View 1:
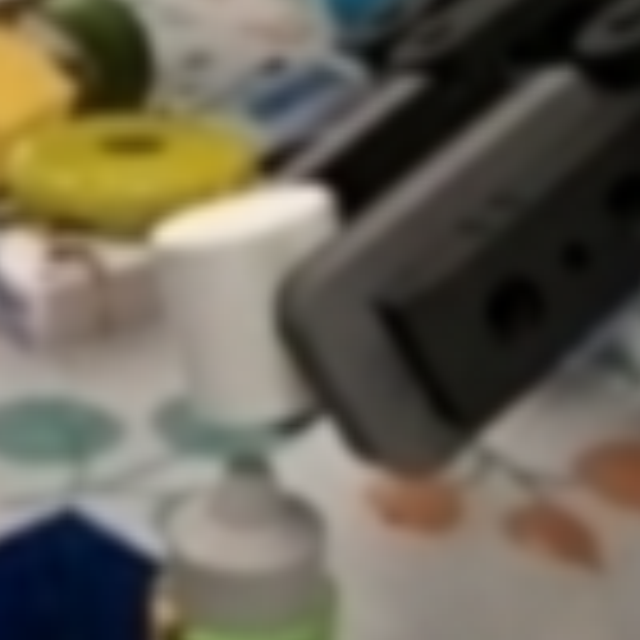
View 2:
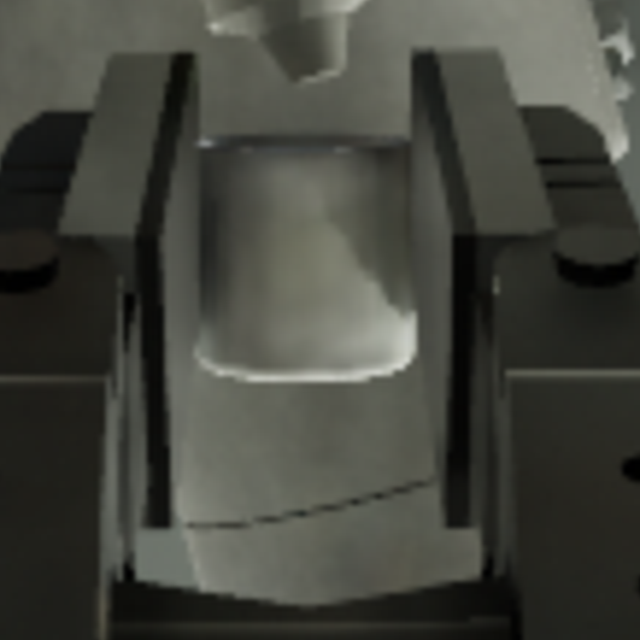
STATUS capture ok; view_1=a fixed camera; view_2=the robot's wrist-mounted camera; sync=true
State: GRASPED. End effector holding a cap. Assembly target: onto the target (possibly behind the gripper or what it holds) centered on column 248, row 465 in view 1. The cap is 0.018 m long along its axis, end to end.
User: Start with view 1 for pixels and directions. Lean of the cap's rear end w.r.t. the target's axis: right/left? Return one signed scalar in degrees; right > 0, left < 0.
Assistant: -14
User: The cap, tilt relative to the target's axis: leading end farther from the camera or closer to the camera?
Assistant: Closer
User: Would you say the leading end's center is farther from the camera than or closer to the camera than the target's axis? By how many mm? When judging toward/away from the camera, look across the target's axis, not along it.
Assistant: Farther, 4.8 mm
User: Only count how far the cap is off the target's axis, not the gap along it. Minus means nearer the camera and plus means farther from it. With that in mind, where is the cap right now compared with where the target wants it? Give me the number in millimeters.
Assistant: +4.8 mm
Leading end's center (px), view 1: (283, 392)
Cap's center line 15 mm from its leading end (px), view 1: (247, 243)
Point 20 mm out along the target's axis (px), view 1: (250, 267)
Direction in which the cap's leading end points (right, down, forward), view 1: [0.22, 0.97, 0.11]
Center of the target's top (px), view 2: (317, 77)
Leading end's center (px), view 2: (303, 140)
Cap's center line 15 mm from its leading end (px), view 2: (304, 323)
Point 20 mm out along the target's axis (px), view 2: (382, 307)
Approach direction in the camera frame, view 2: [-0.27, -0.95, 0.19]
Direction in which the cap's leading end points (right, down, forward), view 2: [-0.01, -1.00, 0.05]
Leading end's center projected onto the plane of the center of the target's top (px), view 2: (286, 80)
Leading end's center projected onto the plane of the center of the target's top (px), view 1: (282, 440)
